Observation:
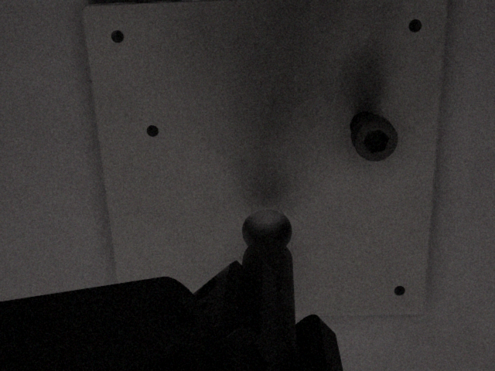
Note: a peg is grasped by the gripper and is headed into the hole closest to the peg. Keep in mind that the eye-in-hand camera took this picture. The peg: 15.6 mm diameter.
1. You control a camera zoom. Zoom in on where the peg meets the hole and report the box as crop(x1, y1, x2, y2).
crop(200, 180, 330, 310)
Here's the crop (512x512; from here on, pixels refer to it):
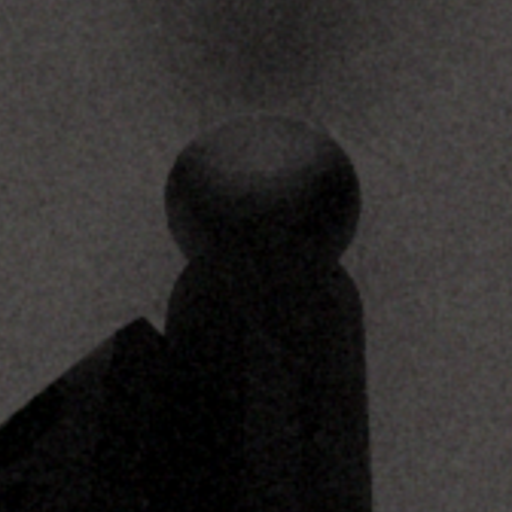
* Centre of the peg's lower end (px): (265, 318)
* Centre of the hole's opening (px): (262, 202)
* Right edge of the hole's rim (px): (360, 204)
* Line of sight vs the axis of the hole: 24.3 degrees
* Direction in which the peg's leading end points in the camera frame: [0.05, -0.35, 0.93]
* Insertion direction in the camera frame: [0.04, -0.34, 0.94]
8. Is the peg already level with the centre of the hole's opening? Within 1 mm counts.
No
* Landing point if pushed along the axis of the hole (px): (266, 219)
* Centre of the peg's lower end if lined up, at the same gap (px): (261, 299)
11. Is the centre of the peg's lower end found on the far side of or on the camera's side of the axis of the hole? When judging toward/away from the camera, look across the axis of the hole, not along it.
Far side
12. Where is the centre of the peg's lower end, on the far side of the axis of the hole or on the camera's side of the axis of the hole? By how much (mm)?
Far side, 2 mm
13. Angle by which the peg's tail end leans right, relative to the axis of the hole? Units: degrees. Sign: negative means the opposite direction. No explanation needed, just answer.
-0.9
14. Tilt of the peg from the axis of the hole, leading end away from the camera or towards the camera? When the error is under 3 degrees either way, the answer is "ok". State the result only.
ok
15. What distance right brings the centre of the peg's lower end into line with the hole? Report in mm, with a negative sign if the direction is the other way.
0
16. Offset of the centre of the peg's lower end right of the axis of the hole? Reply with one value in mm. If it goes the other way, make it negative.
0
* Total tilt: 1.3 degrees
